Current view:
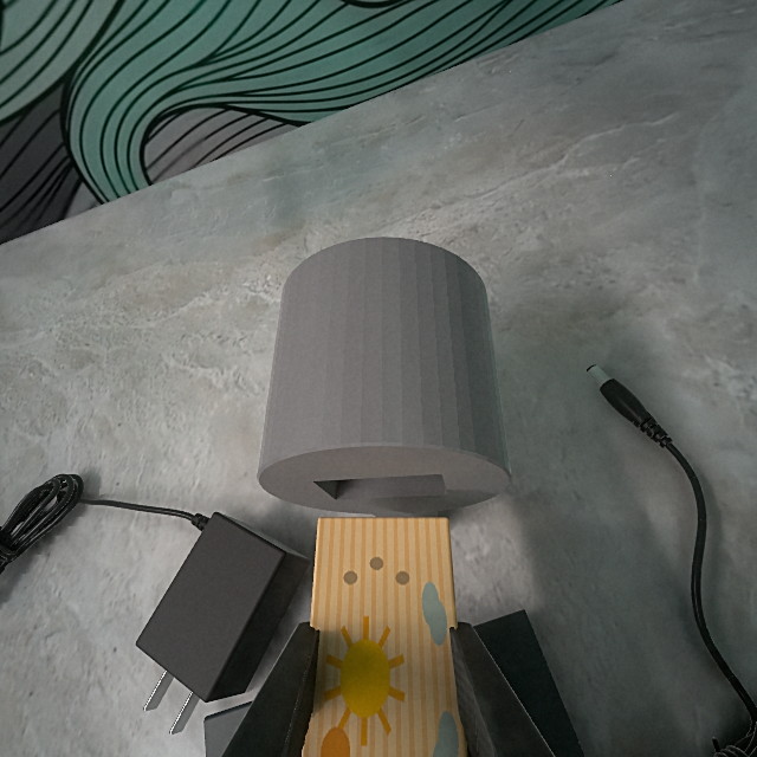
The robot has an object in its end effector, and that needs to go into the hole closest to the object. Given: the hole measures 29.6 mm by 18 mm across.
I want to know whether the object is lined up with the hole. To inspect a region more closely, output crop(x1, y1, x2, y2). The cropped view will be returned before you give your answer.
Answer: crop(120, 347, 530, 757)
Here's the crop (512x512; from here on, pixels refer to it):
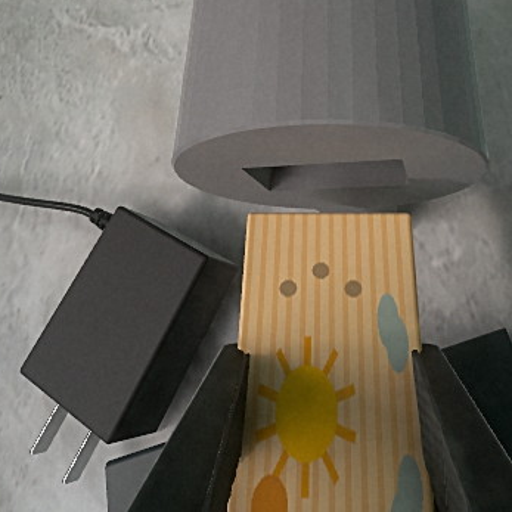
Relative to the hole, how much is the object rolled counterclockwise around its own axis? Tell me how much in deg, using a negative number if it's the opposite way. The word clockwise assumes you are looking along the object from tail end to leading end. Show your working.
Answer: Across its leading end, its midline runs from (252, 224) to (406, 225)
Matched to the hole, that would run from (256, 228) to (406, 220)
So it's rolled about 12° clockwise
Final answer: -12
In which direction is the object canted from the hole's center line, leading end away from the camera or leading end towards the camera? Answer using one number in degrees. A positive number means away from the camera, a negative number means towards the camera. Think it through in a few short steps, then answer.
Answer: If it were straight, the object would be seen about 80° from end-on
It's seen about 75° from end-on
Its tail end leans 80 - 75 = 5° towards the camera, so its leading end points away from the camera
Final answer: 5
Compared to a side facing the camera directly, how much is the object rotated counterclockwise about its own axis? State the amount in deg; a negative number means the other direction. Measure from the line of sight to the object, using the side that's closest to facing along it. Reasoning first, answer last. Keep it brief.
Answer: Across its leading end, its midline runs from (252, 224) to (406, 225)
Square to the camera, that would run from (252, 224) to (406, 225)
So it's rolled about 0°
Final answer: 0
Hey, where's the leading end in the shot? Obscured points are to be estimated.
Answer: (329, 224)
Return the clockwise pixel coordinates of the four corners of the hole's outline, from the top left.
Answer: (240, 168), (401, 158), (410, 184), (269, 191)
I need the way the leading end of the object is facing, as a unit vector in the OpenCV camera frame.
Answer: [0.01, -0.84, 0.54]
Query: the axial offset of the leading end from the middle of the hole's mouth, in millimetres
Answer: 9.0 mm
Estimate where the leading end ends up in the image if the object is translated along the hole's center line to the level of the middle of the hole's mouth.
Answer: (329, 176)
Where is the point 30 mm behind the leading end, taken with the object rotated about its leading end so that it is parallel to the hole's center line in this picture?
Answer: (329, 418)
